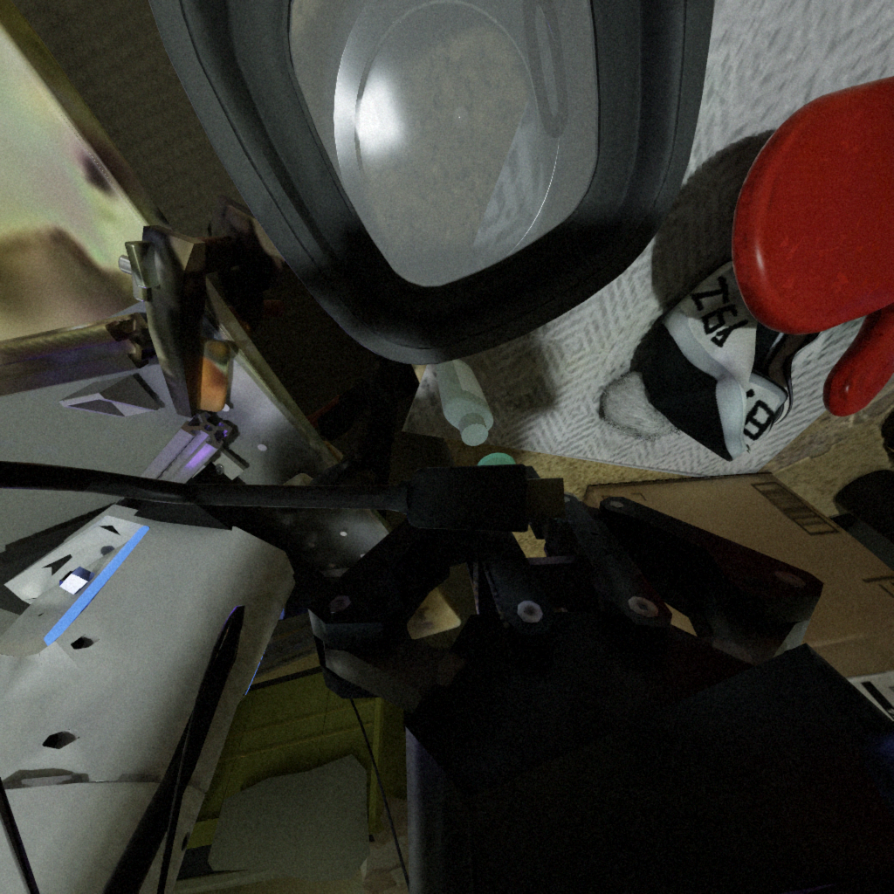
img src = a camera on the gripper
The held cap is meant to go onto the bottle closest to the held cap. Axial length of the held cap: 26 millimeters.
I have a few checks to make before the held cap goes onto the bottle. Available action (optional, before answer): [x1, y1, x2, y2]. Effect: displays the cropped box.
[430, 420, 530, 520]
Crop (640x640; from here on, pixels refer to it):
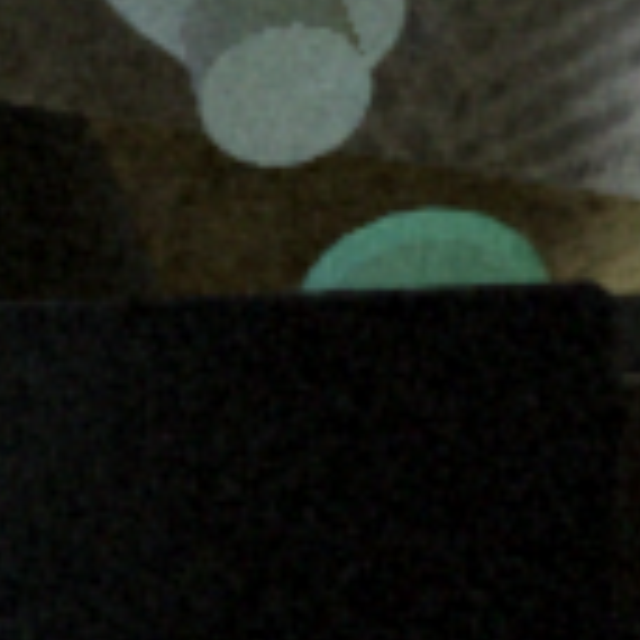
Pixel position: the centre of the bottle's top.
(285, 97)
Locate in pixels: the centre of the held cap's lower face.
(420, 304)
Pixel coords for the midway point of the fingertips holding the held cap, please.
(438, 413)
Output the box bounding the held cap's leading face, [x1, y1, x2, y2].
[294, 207, 548, 394]
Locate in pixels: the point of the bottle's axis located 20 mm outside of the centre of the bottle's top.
(324, 221)
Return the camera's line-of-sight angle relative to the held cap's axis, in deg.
43
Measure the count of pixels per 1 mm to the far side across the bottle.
7.8
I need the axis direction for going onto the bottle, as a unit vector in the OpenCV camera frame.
[-0.11, -0.61, 0.79]
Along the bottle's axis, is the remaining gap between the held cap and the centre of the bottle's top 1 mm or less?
no
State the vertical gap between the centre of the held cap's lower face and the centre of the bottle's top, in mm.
32.3
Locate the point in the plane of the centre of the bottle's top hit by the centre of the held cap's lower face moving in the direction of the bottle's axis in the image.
(346, 95)
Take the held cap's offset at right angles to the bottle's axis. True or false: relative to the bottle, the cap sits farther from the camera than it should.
True
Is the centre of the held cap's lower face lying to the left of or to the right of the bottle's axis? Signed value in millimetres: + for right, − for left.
+5.9
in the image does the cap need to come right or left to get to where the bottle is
left
